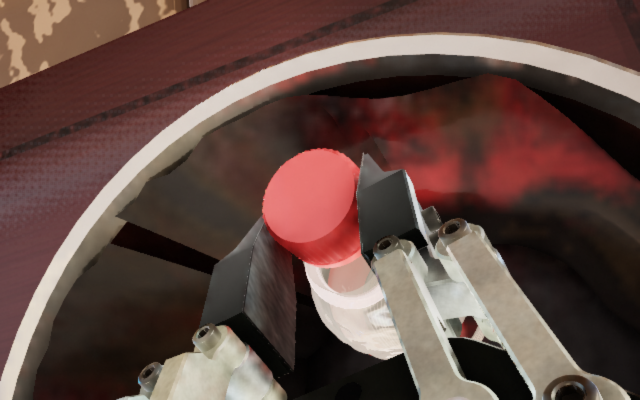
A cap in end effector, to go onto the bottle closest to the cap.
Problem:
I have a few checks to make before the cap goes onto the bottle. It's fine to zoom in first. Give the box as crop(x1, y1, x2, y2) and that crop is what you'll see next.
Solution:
crop(250, 120, 490, 360)
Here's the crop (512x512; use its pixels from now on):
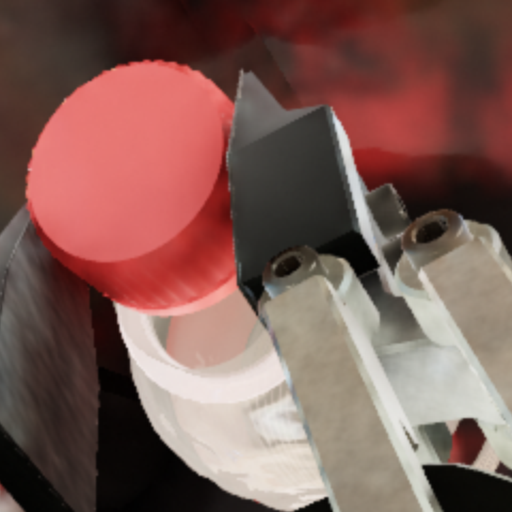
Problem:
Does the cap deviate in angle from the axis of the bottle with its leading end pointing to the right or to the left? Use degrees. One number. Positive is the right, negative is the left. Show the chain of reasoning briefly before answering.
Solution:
Leading end at x=178, y=210
10 mm back along its center line: x=147, y=182
If it were straight, that would be at x=154, y=191
The difference has a component of 6.6 px to the left
At about 7.21 px/mm, that's 6.6 / 7.21 = 0.9 mm
Its rear end leans asin(0.9 / 10) = 5° that way, so its leading end points to the right
Answer: +5
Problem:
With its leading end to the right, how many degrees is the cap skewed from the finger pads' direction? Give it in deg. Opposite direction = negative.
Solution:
-1
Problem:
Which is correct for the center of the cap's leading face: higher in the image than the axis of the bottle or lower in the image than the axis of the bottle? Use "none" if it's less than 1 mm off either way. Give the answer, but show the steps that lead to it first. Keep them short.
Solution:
Leading end at x=178, y=210, bottle at x=217, y=293
Gap along the axis ≈ 17.6 mm
Pushed straight on, it lands at x=215, y=238
Its miss has a component of 54.8 px toward the top of the picture
Scale that way ≈ 6.52 px/mm
Offset = 54.8 / 6.52 = 8.4 mm
Answer: higher
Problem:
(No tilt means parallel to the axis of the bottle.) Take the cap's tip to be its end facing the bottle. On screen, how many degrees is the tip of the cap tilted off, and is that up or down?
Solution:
8°, down
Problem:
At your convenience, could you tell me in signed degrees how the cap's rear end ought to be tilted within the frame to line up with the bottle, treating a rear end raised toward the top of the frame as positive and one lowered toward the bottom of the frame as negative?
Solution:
-8°
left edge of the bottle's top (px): x=115, y=299
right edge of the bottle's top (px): x=324, y=285
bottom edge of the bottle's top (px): x=218, y=403
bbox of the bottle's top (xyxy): [116, 188, 323, 402]
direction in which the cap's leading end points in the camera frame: [0.42, 0.39, 0.82]
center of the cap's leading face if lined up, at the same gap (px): x=179, y=269
